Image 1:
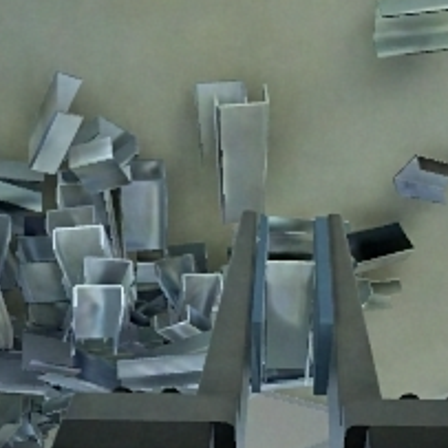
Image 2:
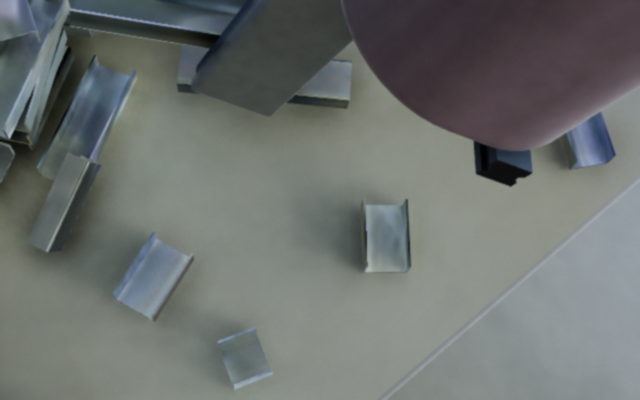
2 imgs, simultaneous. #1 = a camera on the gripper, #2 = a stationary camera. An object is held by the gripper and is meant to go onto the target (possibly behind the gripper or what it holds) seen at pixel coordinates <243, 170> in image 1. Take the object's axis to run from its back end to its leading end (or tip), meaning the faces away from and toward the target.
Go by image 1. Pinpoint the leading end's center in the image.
(288, 319)
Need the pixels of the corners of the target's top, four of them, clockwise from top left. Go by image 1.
(214, 106), (269, 103), (265, 220), (221, 225)
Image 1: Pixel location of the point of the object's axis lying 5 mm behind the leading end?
(288, 335)
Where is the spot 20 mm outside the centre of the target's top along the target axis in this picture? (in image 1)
(252, 233)
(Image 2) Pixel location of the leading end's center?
(180, 24)
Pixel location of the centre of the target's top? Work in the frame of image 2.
(265, 70)
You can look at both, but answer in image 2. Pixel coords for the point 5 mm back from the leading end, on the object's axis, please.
(182, 11)
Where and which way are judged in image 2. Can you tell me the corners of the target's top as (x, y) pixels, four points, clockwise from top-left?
(181, 41), (352, 59), (350, 99), (176, 82)
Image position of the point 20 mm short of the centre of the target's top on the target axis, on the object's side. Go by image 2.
(268, 35)
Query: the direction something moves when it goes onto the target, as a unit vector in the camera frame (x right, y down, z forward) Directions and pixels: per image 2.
[-0.09, 0.33, 0.94]
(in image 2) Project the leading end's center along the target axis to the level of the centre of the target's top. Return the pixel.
(186, 87)
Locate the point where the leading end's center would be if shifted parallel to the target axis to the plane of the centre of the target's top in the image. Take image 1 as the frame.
(270, 214)
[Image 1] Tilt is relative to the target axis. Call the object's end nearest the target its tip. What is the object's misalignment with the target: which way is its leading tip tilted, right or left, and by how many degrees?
Right, 9 degrees
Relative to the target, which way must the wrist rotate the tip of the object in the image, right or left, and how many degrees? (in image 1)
Left, 9 degrees
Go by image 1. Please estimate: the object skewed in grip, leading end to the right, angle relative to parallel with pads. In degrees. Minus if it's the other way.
0
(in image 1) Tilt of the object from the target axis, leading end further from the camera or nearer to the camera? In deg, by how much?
further, 8°
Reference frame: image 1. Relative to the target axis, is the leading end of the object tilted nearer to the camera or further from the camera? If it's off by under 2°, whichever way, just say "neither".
further
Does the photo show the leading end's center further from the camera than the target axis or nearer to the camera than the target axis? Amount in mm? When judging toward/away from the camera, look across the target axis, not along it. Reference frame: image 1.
further, 22.0 mm
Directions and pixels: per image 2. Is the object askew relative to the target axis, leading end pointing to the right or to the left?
left
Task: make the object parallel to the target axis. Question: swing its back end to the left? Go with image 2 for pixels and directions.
yes
